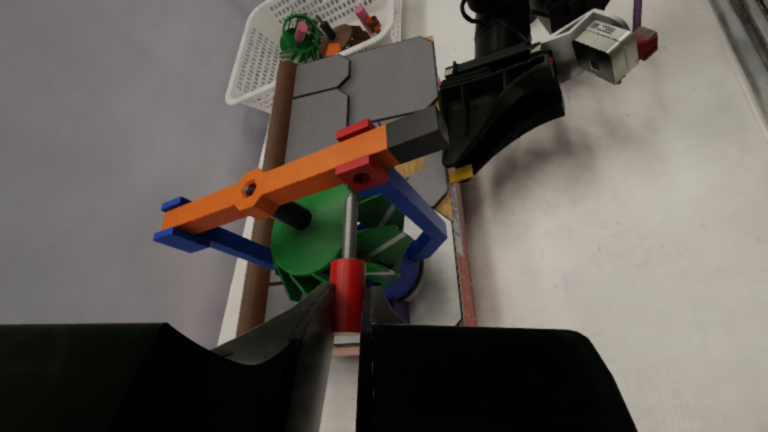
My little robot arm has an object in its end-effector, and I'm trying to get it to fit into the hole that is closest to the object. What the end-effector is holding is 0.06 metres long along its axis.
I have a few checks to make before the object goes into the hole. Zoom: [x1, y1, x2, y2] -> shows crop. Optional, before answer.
[290, 150, 420, 280]
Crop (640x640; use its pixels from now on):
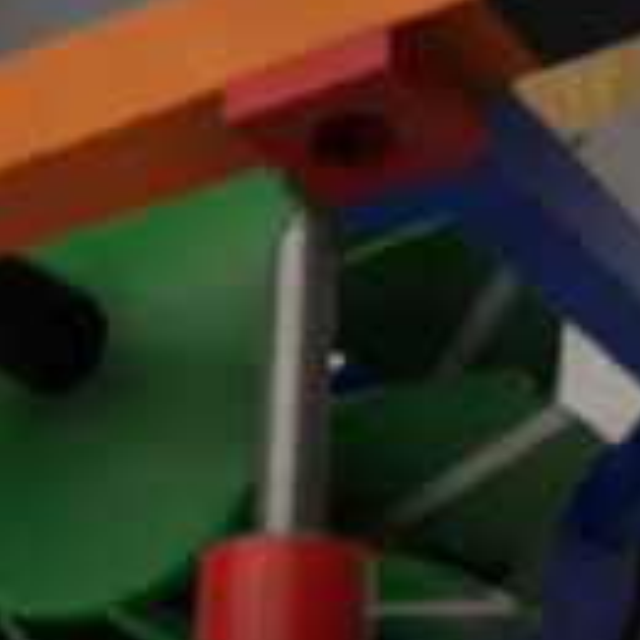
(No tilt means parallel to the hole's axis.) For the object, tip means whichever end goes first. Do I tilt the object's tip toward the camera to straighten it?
No.
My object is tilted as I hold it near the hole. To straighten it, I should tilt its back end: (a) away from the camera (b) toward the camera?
b
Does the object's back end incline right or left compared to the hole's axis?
Left
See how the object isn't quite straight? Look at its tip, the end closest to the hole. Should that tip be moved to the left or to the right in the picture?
Left
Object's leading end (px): (302, 217)
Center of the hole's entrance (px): (355, 140)
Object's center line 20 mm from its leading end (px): (294, 423)
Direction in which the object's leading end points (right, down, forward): [0.00, -0.91, 0.41]
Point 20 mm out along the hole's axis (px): (358, 331)
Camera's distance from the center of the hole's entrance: 17.0 cm
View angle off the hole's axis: 57 deg
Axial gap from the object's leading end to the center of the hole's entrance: 9 mm
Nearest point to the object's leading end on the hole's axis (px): (356, 222)
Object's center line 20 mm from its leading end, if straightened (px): (303, 419)
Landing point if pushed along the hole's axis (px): (302, 135)
